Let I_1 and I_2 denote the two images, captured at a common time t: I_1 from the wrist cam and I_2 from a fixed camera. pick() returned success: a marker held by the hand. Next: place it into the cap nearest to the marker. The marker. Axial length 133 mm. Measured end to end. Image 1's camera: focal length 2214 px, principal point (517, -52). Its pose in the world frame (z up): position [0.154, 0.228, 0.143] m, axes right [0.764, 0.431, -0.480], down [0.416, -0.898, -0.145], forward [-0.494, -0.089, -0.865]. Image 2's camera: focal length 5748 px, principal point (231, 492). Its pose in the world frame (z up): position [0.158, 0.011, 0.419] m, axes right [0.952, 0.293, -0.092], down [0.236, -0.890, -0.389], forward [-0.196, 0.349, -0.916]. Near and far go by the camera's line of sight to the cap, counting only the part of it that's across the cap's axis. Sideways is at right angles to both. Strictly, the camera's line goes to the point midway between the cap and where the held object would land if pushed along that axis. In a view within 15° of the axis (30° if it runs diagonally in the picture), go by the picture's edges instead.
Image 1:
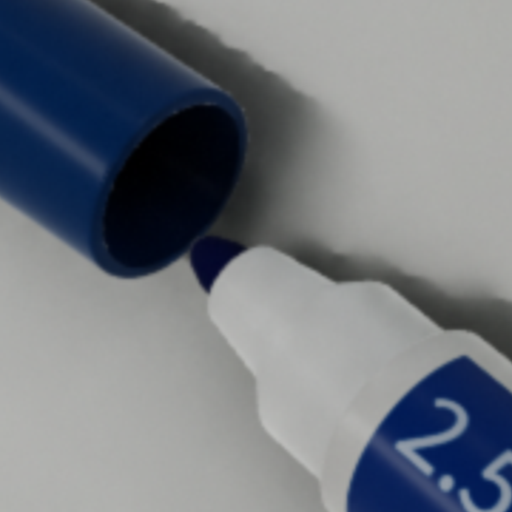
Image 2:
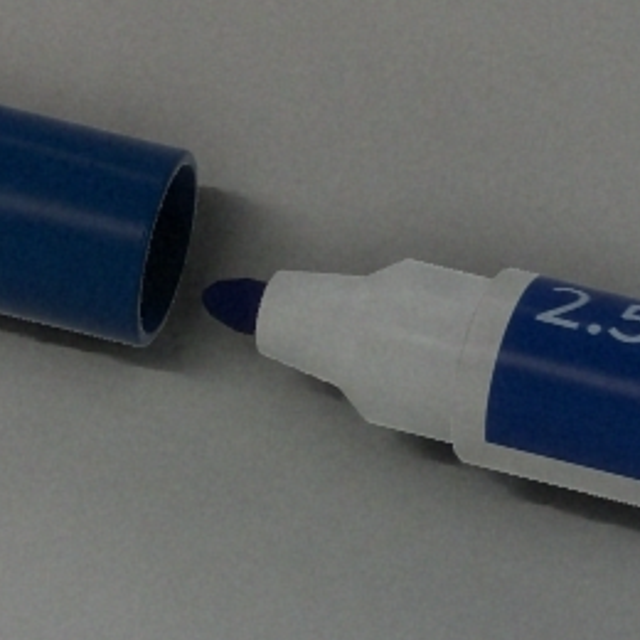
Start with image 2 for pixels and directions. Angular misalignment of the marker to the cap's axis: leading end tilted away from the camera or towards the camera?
Away
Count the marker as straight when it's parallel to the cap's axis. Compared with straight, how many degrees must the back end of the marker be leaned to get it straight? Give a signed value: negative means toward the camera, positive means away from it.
+7°
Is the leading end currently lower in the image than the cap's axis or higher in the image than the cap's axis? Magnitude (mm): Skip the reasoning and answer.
2.9 mm lower
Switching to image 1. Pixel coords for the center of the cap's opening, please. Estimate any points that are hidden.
(173, 186)
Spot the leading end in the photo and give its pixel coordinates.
(196, 243)
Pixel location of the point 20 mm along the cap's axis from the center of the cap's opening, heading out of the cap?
(367, 318)
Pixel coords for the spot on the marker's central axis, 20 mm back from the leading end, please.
(368, 392)
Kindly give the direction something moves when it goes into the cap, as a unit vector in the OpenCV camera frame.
[-0.77, -0.42, 0.49]
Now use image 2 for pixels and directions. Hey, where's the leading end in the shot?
(202, 294)
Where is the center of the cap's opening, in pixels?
(168, 249)
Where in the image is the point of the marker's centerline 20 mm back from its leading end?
(437, 352)
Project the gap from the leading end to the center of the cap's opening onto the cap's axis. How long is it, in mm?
3.7 mm
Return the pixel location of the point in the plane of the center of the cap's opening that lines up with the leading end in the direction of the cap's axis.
(158, 284)
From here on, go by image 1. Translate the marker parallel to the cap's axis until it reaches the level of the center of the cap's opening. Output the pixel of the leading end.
(162, 220)
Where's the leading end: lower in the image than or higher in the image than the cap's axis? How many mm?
2.5 mm lower
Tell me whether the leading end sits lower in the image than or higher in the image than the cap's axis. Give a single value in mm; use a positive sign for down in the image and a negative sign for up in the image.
2.5
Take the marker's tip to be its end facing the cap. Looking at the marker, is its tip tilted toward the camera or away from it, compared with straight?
away
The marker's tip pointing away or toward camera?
away
